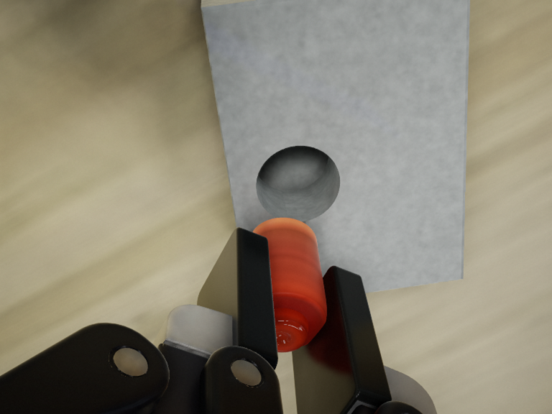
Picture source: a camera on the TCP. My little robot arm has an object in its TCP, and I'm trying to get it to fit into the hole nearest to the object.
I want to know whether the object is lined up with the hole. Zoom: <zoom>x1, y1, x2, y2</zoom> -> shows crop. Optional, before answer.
<zoom>140, 74, 480, 414</zoom>
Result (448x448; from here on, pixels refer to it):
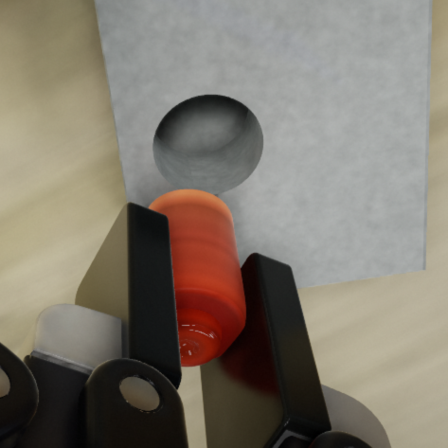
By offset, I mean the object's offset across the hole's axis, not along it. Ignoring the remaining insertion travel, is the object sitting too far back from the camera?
Yes.
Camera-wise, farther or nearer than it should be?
Farther
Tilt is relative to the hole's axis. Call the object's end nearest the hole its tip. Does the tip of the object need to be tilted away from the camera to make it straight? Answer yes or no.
yes
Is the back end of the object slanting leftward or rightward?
It slants leftward.
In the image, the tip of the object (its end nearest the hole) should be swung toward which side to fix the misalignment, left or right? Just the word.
left
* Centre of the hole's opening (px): [208, 146]
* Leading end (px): [188, 220]
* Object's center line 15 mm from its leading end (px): [187, 284]
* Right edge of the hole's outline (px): [262, 134]
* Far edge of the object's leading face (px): [197, 251]
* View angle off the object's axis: 43.8°
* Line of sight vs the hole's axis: 26.4°
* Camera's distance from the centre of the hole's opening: 15.0 cm
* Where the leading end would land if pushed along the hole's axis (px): [187, 214]
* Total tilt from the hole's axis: 14.8°
